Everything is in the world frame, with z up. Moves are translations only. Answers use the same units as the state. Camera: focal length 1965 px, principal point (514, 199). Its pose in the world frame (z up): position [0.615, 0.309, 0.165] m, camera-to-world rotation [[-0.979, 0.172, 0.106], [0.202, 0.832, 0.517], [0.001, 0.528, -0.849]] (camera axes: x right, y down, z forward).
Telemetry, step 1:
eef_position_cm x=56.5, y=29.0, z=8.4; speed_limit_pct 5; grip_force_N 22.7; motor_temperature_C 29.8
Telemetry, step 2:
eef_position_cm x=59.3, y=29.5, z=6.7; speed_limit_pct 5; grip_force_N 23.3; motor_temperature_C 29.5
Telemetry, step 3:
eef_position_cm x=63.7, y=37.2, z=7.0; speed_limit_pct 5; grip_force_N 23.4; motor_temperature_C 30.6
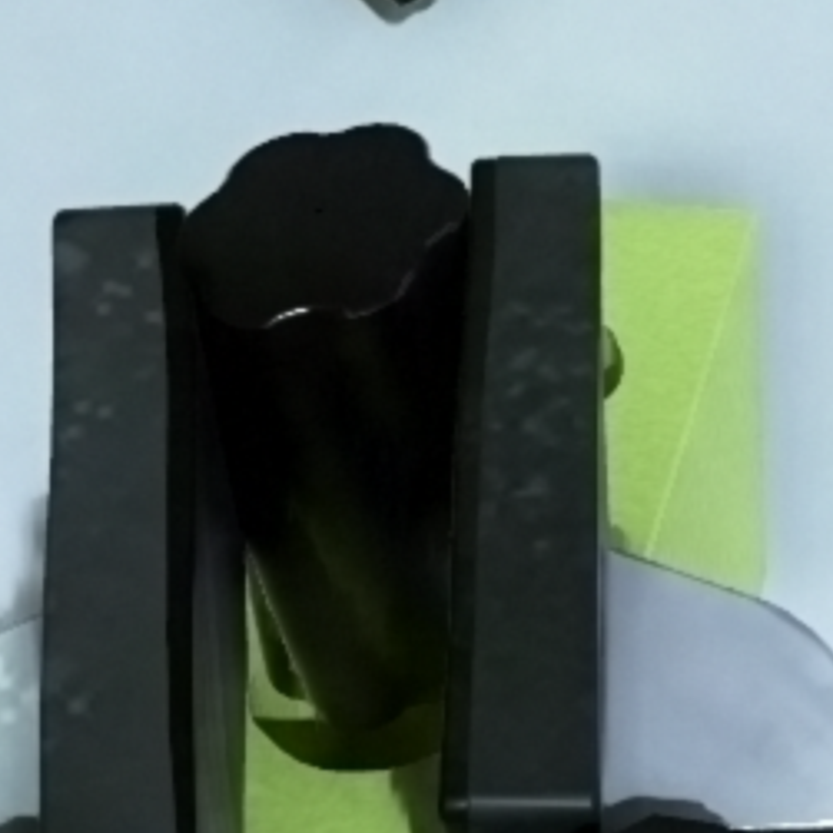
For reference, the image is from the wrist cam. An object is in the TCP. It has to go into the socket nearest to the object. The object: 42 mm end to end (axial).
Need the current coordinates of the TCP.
x=63.7, y=37.2, z=7.0
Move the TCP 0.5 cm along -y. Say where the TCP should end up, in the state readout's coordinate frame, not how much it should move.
x=63.7, y=36.7, z=7.0
